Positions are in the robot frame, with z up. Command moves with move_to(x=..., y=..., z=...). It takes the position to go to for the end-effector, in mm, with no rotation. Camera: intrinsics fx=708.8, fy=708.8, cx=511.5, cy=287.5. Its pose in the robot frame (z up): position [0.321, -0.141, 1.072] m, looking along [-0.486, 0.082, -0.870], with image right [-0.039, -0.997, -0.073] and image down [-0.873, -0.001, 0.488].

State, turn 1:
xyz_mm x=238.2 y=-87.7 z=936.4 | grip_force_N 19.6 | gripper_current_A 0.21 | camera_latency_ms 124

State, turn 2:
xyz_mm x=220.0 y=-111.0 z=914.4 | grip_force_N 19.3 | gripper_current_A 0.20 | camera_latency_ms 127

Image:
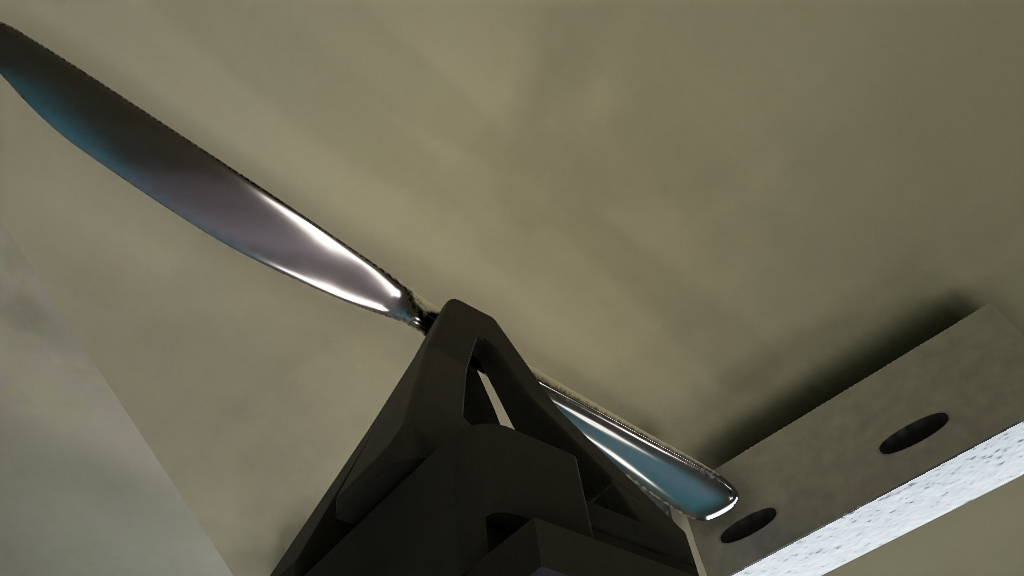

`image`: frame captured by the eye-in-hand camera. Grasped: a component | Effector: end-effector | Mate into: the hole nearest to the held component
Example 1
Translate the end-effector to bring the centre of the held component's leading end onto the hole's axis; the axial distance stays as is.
move_to(x=221.1, y=-114.0, z=919.0)
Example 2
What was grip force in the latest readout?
19.3 N
